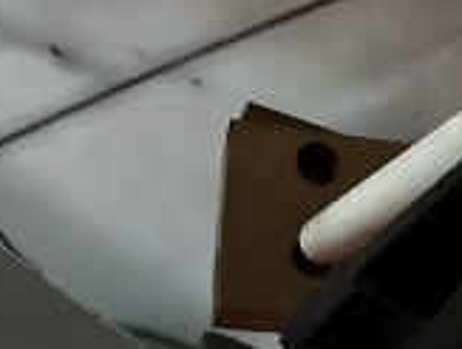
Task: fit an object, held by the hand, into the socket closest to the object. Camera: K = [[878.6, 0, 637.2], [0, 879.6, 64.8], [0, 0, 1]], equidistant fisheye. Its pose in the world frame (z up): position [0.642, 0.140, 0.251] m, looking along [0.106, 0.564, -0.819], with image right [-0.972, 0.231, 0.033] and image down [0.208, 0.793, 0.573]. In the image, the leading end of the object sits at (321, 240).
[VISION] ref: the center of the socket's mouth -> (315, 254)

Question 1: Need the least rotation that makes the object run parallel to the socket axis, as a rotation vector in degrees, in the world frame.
[5, -1, 7]

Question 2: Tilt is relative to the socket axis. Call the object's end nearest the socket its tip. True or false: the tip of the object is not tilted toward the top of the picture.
False

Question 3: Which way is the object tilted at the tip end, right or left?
Left

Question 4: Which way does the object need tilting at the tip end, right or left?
Right

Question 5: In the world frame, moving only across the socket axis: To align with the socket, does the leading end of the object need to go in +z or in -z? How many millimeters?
0.0 mm
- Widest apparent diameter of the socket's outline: 48 px
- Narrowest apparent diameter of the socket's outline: 44 px
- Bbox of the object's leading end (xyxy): [299, 218, 343, 263]
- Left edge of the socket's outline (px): (291, 249)
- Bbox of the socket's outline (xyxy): [291, 231, 338, 277]
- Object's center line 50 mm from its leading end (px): (371, 209)

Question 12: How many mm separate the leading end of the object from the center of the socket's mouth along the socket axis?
Can't tell exactly from this far: about 9 to 41 mm. A closer look would help.
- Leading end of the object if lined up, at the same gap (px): (323, 241)
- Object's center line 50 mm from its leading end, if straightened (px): (354, 188)
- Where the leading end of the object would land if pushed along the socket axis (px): (313, 253)
